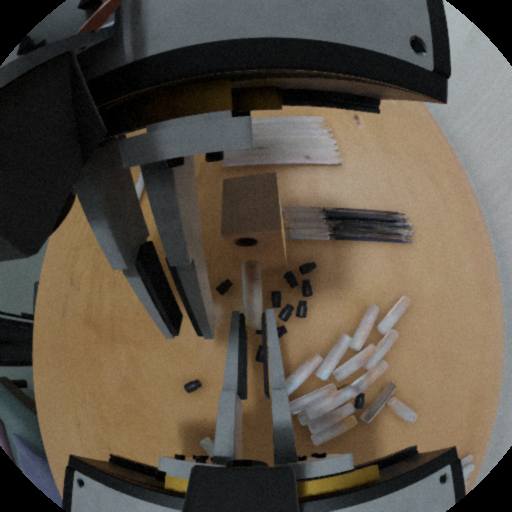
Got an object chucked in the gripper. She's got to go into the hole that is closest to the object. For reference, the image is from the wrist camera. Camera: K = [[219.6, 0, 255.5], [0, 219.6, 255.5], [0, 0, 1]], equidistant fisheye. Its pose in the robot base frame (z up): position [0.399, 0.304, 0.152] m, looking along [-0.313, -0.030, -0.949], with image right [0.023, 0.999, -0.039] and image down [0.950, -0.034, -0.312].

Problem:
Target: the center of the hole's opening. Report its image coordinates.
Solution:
(246, 242)

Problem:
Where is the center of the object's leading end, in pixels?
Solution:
(251, 261)

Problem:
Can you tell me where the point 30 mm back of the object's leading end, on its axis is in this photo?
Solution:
(253, 315)

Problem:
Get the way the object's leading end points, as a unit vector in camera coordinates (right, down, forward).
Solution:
[-0.04, -0.96, 0.29]

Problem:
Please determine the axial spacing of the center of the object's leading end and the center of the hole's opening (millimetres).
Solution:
7.7 mm

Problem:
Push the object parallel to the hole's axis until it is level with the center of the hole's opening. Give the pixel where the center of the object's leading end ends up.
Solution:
(250, 249)

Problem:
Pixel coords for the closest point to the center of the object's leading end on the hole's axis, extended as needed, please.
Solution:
(246, 256)

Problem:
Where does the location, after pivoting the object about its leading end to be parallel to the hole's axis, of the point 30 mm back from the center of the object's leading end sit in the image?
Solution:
(252, 315)

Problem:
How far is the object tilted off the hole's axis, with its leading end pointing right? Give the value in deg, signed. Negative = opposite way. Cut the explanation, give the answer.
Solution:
-0.5

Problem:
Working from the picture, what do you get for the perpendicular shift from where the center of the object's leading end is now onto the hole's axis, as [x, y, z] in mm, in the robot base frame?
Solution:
[0.0, -1.8, 10.9]

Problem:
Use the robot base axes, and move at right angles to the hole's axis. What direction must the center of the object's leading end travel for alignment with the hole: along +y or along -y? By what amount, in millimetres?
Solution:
-y, 1.8 mm

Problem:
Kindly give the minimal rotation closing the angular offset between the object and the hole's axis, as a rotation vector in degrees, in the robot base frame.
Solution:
[0, -1, 0]

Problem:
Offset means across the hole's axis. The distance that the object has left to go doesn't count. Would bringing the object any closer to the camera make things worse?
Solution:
No

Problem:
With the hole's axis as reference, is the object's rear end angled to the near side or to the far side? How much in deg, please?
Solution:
Far side, 1.2 degrees

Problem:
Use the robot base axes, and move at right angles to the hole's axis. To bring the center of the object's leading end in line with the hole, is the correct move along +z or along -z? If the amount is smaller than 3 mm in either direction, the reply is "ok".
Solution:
+z

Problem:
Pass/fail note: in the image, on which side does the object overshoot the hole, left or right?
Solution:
Right

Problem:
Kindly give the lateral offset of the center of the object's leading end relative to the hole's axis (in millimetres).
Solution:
11.1 mm
